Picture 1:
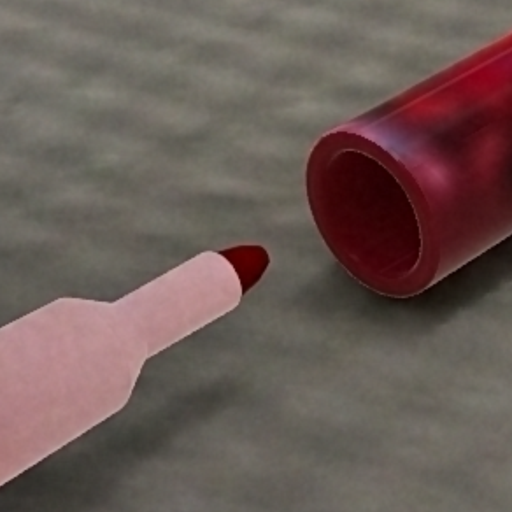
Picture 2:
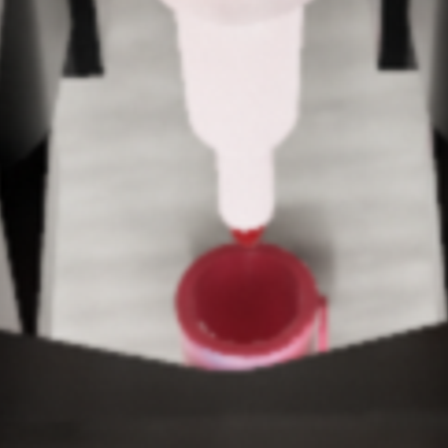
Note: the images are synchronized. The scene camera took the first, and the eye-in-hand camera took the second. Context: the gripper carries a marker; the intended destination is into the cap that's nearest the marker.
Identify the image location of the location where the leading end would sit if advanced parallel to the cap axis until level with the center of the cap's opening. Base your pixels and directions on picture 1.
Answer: [361, 197]
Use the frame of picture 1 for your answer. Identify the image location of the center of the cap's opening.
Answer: [368, 215]
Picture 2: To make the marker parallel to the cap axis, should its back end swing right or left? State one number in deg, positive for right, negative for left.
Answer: 0
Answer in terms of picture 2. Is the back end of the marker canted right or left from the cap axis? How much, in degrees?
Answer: 0°
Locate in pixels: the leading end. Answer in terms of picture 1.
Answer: [261, 255]
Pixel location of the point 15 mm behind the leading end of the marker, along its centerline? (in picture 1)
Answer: [125, 333]
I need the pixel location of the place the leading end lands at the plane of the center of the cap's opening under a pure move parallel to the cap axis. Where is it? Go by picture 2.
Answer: [251, 308]
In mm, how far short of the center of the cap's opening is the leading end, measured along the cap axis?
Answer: 11.7 mm
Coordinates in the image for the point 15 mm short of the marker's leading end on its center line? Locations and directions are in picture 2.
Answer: [243, 140]
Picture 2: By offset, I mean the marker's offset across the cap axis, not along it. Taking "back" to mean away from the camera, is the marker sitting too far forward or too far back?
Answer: too far forward
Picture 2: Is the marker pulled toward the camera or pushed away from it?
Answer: pulled
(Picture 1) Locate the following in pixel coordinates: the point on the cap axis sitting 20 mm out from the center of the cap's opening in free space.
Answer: [195, 317]
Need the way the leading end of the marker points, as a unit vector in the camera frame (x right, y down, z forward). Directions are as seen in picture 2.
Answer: [0.02, 0.73, 0.69]
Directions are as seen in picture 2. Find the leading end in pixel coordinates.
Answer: [247, 239]
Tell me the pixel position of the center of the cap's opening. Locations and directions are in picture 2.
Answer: [246, 296]
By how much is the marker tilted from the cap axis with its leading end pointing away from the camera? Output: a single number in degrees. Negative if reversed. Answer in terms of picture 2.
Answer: 0
